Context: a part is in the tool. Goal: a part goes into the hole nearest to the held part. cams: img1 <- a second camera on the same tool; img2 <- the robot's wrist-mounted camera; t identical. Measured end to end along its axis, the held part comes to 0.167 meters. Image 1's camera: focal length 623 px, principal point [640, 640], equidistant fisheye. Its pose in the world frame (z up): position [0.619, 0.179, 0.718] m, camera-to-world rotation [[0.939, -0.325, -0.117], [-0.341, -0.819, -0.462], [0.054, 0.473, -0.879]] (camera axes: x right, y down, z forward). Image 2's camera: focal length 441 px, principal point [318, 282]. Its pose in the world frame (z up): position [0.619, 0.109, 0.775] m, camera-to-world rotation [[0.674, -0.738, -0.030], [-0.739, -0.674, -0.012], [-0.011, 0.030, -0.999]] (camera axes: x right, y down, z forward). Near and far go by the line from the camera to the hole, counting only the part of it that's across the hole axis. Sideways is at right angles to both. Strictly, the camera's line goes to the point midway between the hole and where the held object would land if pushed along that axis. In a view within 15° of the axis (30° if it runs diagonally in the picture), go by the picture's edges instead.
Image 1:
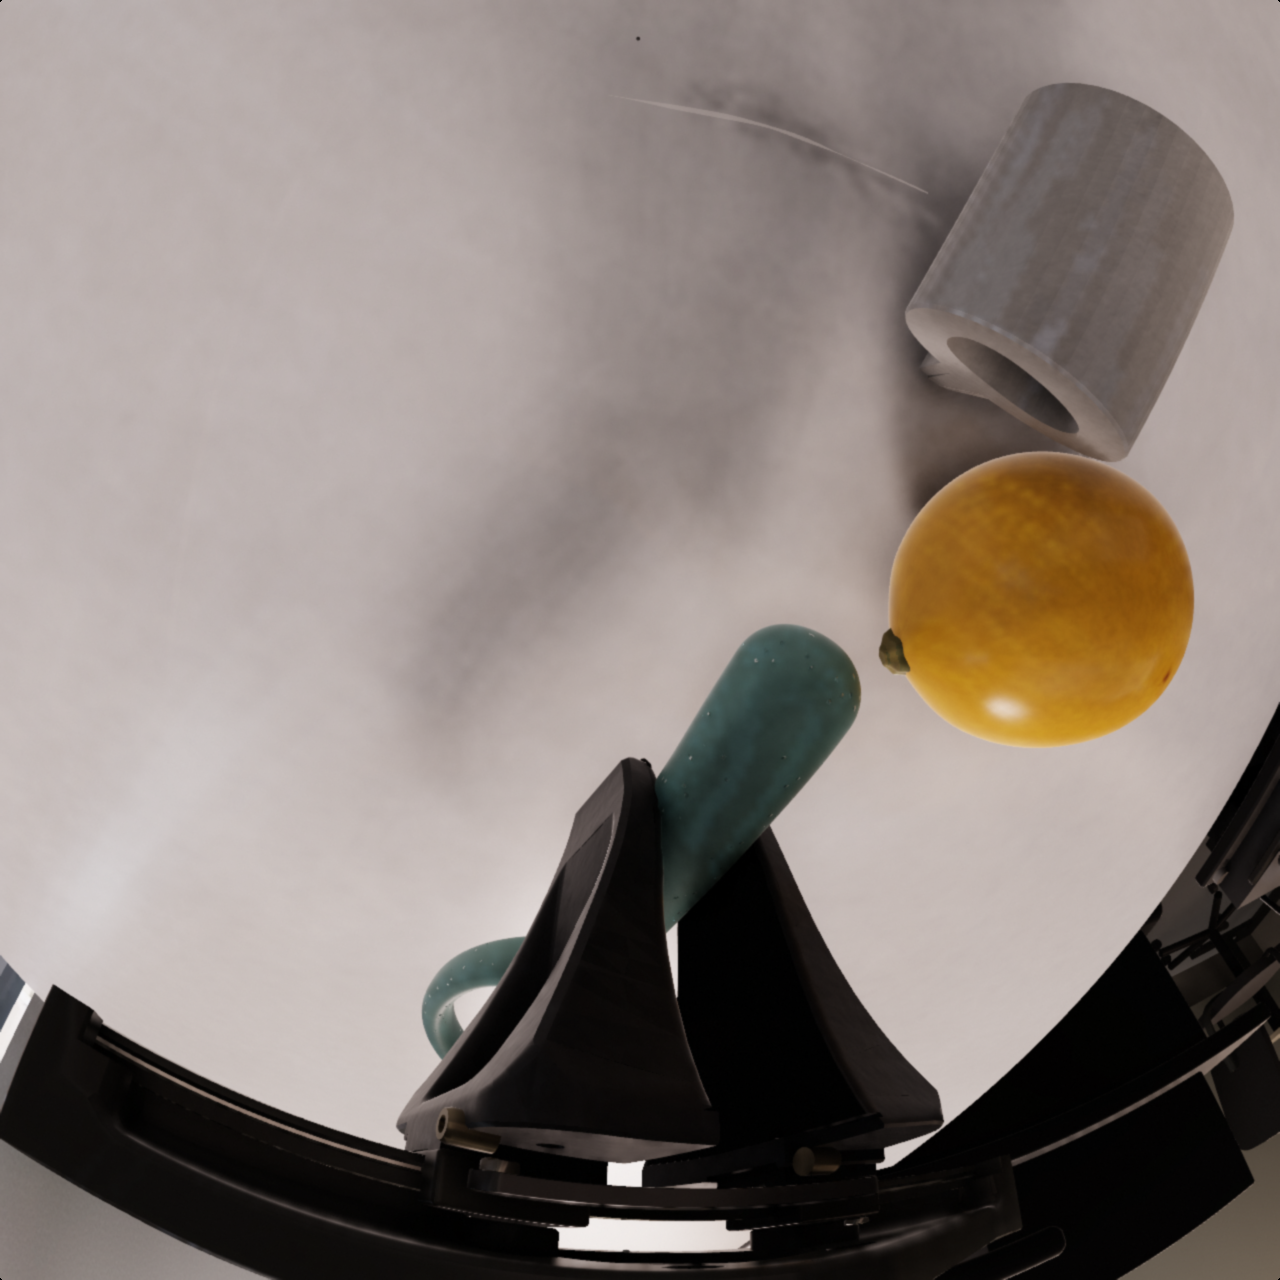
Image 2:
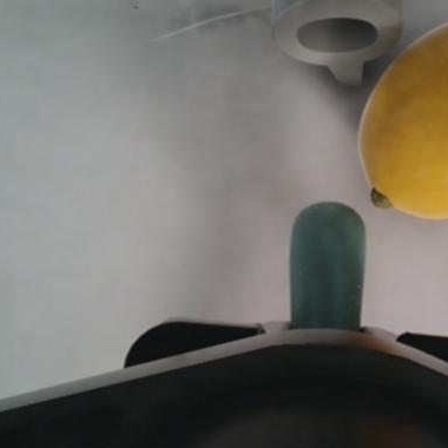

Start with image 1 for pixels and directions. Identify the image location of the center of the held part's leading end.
[830, 640]

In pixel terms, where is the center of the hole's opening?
[1014, 386]

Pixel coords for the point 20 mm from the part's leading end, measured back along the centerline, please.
[762, 731]

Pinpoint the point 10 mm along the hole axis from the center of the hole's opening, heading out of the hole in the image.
[984, 437]

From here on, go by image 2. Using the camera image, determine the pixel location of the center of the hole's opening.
[337, 36]

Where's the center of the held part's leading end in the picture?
[330, 202]

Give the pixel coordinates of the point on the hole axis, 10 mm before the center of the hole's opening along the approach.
[337, 68]

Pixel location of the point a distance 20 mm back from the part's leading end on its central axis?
[327, 264]

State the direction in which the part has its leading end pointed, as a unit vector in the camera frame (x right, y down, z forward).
[0.06, -1.00, 0.03]

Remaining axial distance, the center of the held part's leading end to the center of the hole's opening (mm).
51 mm

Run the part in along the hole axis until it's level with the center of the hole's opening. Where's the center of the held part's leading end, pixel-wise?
[330, 40]

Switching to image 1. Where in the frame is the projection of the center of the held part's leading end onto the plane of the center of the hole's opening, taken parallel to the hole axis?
[998, 376]

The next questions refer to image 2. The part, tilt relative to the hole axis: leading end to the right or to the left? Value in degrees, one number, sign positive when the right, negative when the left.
4

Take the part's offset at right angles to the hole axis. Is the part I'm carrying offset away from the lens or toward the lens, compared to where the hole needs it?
It's offset away from the lens.

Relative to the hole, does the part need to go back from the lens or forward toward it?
Forward toward the lens, 2 mm.

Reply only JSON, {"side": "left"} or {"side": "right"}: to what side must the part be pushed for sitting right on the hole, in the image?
{"side": "right"}

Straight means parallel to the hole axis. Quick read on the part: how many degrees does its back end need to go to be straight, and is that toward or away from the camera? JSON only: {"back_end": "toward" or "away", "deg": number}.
{"back_end": "away", "deg": 4}

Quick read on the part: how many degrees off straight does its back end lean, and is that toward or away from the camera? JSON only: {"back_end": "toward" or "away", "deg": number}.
{"back_end": "toward", "deg": 4}

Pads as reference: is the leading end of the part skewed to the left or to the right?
Left

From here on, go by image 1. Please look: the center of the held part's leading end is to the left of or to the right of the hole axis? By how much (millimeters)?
3 mm left

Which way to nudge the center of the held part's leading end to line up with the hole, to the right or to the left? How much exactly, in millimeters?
3 mm right

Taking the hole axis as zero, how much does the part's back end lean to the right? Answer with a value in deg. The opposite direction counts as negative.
-1
